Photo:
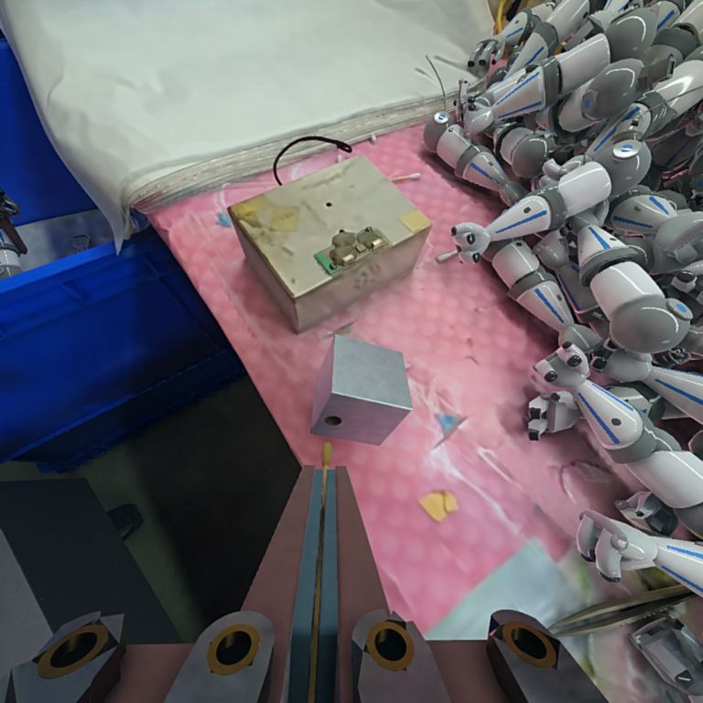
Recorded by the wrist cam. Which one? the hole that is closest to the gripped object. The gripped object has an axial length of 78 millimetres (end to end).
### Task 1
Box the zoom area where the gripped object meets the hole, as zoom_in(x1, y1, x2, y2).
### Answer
zoom_in(250, 400, 380, 530)
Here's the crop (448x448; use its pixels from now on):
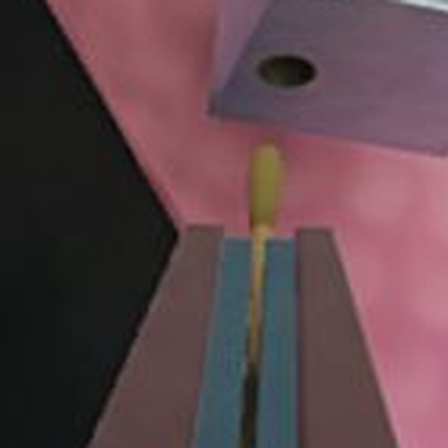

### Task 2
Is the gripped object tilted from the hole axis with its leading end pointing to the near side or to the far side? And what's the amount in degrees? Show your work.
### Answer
If it were straight, the gripped object would be seen about 62° from end-on
It's seen about 47° from end-on
Its rear end leans 62 - 47 = 15° to the near side, so its leading end points to the far side
=> 15 deg to the far side

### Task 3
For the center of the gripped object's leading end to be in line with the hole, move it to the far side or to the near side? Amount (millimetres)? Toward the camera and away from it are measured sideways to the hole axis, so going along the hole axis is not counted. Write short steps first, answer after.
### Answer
Leading end at (267, 148), hole at (286, 71)
Gap along the axis ≈ 15.7 mm
Pushed straight in, it lands at (273, 49)
Its miss has a component of 21.1 px to the near side
Scale that way ≈ 3.7 px/mm
Offset = 21.1 / 3.7 = 5.7 mm
=> 5.7 mm to the far side

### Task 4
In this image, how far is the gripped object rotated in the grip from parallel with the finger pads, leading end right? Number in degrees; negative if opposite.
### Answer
0

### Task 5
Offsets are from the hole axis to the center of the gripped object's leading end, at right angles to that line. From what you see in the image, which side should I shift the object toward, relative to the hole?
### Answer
The right

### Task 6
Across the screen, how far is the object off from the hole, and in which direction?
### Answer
2.2 mm to the left
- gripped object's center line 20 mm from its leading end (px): (258, 278)
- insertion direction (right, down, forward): [0.00, -0.70, 0.71]
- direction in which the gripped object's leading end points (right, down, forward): [-0.02, -0.48, 0.88]
